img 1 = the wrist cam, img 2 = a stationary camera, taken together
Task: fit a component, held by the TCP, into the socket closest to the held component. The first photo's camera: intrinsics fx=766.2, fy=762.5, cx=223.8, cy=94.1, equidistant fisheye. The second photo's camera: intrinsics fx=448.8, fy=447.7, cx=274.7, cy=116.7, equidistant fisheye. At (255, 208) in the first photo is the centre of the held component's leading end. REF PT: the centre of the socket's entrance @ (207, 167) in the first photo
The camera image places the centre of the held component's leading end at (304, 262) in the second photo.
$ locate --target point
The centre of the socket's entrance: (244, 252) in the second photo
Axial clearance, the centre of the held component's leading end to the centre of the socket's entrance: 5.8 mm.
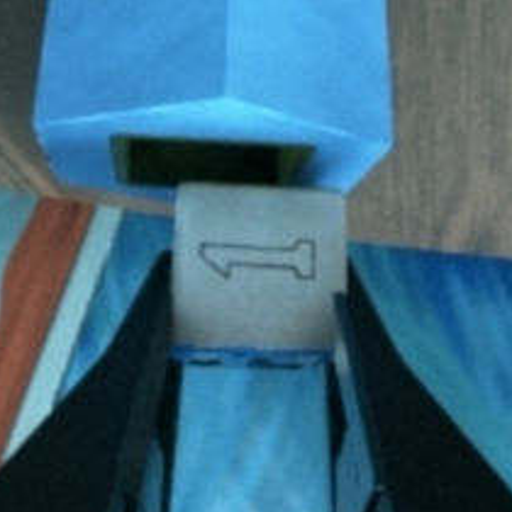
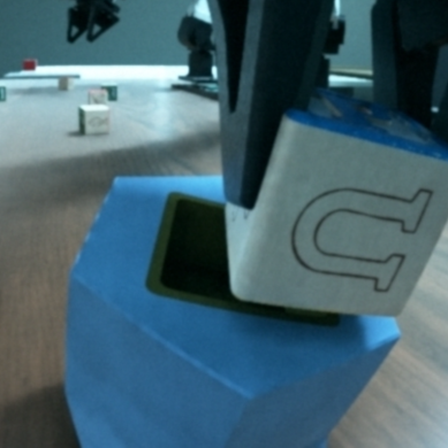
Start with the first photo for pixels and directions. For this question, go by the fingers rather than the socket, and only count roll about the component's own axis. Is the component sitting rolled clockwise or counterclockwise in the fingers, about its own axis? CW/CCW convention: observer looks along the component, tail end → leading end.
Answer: clockwise

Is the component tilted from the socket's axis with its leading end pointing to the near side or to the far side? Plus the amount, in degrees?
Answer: far side, 4°

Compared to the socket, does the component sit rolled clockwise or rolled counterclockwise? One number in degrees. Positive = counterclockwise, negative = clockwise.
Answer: 2

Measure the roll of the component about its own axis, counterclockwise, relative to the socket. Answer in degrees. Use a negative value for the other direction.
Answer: 2

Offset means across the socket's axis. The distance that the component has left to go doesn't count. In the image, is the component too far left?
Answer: No

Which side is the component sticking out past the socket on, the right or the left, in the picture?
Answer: right

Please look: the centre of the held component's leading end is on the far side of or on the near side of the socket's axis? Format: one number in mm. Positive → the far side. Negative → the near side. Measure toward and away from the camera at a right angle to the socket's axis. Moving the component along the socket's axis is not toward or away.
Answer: 8.1

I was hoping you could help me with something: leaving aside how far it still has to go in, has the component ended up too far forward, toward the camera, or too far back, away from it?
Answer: back
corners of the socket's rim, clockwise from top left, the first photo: (122, 137), (304, 147), (276, 191), (127, 183)
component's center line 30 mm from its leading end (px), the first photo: (251, 359)
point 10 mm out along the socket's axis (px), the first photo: (205, 219)
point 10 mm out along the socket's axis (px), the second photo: (258, 213)
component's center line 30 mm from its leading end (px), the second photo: (359, 114)
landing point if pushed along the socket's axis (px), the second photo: (294, 284)
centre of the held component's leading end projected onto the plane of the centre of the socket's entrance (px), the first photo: (255, 180)
